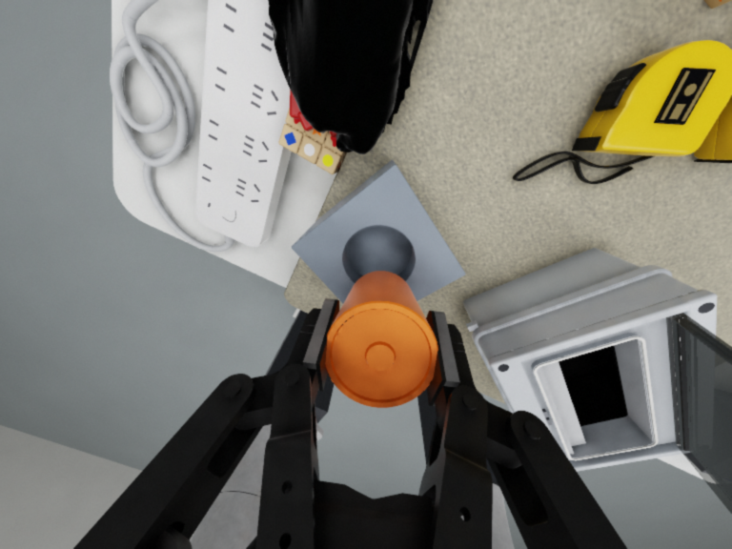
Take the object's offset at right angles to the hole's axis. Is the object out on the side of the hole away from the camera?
Yes

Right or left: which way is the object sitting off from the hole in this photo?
right

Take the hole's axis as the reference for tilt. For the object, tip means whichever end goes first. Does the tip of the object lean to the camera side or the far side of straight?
It leans to the far side, by 18°.

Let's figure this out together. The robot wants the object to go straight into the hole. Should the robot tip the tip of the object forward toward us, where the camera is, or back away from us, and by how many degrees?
Forward toward us, 18 degrees.
